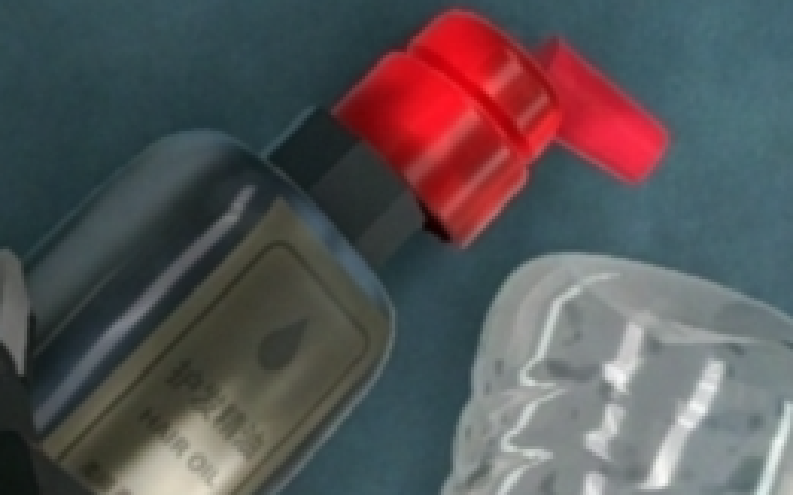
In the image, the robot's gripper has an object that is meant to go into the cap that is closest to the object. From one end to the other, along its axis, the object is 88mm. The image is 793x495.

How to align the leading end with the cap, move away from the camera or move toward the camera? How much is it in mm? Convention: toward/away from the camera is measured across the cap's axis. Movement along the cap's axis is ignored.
Unclear from this view: somewhere between 2.0 mm away and 19.0 mm away. I'd look again from closer, or from another side.
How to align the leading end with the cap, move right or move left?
right
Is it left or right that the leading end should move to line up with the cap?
right
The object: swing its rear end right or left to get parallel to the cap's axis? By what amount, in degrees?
right, 1°
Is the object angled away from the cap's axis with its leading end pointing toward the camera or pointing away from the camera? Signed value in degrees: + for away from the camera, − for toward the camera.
4
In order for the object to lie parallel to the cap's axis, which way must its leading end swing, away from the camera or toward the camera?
toward
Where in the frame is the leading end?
(364, 163)
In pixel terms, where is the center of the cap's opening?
(391, 185)
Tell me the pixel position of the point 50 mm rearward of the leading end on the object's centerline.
(133, 397)
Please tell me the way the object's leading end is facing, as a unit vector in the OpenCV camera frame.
[0.70, -0.69, 0.20]
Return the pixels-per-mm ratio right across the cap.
6.0
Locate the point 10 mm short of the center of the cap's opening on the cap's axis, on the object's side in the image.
(349, 228)
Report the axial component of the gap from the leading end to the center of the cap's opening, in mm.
1.9 mm
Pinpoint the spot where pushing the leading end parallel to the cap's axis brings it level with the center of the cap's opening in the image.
(373, 154)
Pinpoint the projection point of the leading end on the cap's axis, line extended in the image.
(383, 193)
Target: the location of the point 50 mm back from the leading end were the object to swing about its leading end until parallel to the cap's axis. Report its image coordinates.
(138, 398)
